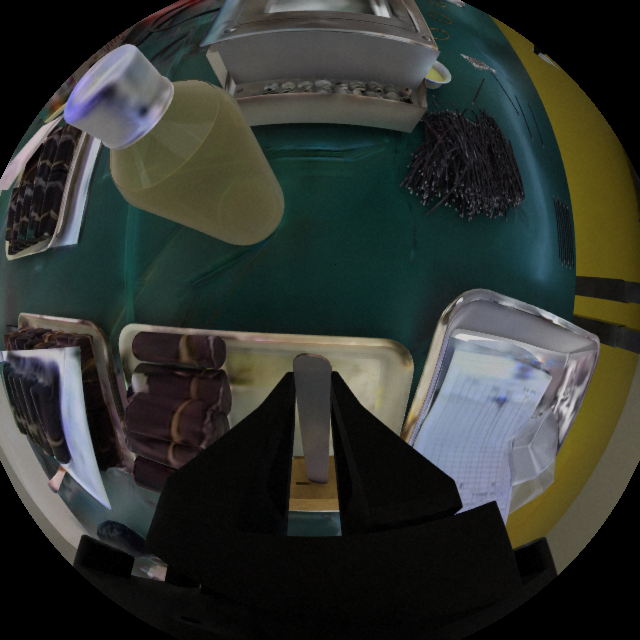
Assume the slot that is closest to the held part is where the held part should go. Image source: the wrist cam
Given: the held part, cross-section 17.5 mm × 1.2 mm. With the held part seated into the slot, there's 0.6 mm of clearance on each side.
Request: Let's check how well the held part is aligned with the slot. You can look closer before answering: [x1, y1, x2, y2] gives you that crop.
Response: [270, 400, 370, 500]
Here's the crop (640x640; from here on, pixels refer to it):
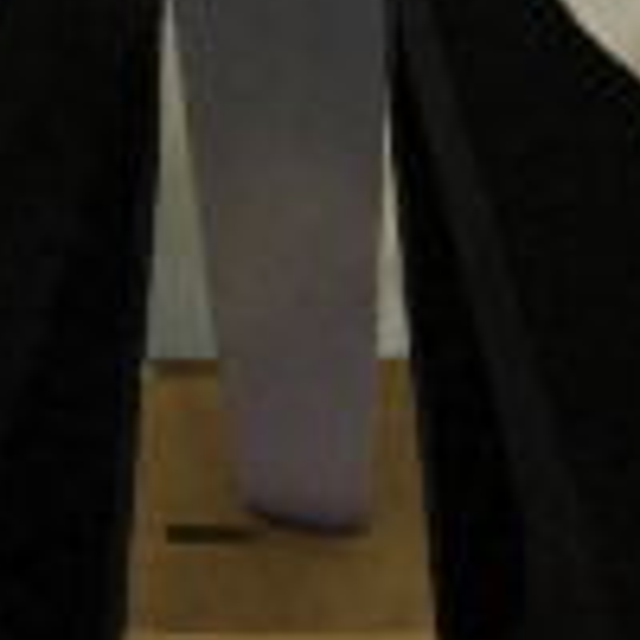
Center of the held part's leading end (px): [305, 530]
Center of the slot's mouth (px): [233, 534]
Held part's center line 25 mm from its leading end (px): [302, 465]
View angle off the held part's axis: 20°
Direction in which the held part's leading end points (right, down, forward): [0.01, 0.86, 0.52]
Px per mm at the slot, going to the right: 7.3
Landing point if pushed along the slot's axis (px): [305, 534]
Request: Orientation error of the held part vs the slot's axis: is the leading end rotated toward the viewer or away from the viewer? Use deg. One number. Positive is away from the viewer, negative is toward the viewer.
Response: +6
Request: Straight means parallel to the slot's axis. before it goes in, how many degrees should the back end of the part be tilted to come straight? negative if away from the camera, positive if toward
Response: -6°
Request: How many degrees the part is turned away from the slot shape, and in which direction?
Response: 12° clockwise
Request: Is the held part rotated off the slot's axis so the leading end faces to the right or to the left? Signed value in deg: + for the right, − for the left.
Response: 0
